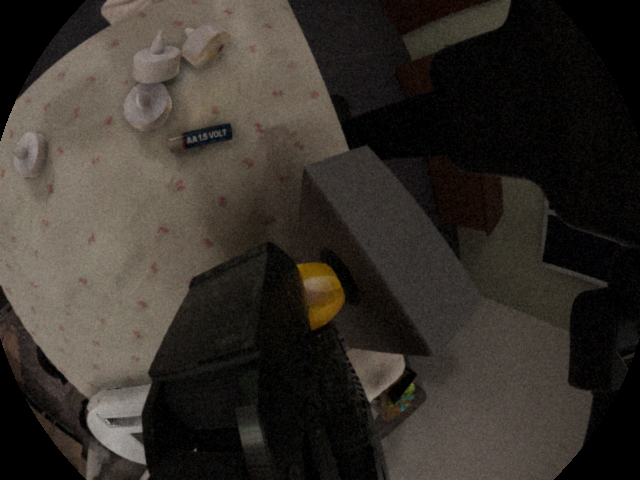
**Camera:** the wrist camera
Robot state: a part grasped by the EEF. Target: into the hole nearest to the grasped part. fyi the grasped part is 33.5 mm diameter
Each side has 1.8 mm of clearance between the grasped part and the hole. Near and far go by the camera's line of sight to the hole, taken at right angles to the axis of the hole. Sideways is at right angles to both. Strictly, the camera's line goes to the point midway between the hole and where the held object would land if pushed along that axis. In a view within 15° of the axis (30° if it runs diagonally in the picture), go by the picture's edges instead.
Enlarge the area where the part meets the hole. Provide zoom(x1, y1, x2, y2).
zoom(280, 200, 410, 330)
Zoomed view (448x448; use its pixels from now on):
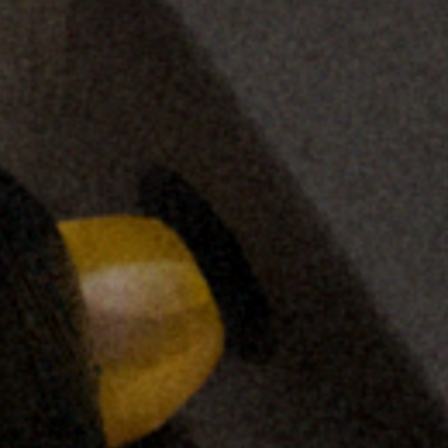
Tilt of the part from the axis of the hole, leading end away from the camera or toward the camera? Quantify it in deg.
Toward, 18 degrees
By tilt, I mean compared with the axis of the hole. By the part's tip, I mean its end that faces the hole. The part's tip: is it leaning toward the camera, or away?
toward
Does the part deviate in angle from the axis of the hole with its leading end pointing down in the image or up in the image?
Down
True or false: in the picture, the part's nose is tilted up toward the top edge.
False
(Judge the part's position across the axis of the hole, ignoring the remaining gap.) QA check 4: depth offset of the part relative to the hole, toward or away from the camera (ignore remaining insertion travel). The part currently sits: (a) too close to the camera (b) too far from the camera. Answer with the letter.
a
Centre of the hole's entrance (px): (202, 267)
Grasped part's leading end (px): (204, 279)
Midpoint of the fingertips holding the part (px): (57, 322)
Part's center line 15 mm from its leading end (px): (111, 323)
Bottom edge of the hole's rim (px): (263, 366)
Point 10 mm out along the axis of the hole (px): (149, 299)
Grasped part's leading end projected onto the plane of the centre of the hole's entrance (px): (226, 266)
